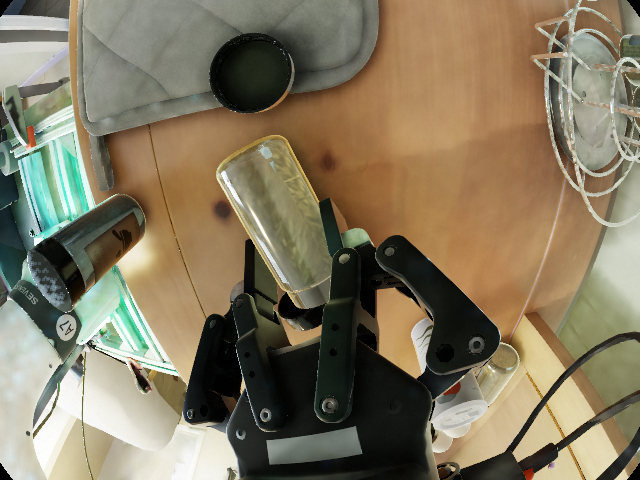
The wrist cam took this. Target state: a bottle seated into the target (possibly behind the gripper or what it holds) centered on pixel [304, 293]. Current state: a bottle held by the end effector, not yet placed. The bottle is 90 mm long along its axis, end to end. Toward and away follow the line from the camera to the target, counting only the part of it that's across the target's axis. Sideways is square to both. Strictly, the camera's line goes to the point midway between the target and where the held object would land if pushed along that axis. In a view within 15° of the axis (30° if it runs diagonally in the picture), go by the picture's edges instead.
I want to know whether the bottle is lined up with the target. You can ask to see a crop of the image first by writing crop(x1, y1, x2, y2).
crop(140, 130, 450, 440)
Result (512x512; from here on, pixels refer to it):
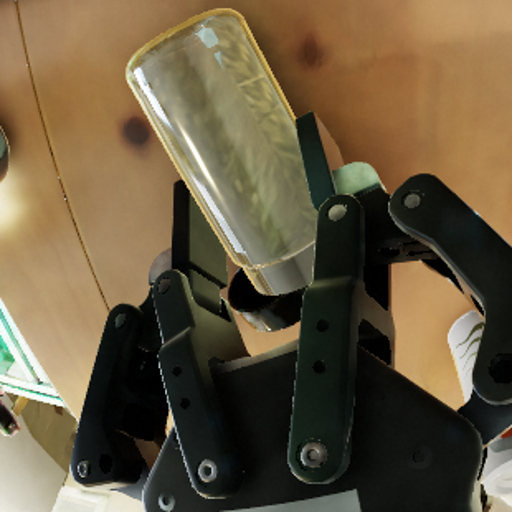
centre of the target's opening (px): (270, 269)
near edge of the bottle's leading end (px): (320, 278)
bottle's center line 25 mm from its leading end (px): (269, 202)
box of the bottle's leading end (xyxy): [254, 228, 352, 295]
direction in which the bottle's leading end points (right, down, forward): [0.45, 0.85, 0.27]
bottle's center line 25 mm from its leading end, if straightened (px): (263, 209)
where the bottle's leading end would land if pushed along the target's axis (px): (308, 268)

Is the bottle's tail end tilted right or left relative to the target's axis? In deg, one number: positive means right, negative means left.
7

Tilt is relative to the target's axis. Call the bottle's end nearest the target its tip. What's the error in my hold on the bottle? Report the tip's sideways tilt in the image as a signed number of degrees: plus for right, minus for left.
-7°

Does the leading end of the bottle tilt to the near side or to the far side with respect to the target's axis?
near side

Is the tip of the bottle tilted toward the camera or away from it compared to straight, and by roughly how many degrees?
Toward the camera, 6°

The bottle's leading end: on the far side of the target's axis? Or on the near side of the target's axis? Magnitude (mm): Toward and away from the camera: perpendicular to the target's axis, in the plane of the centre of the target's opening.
17.1 mm to the near side

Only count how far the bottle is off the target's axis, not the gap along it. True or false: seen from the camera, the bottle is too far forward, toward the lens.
True
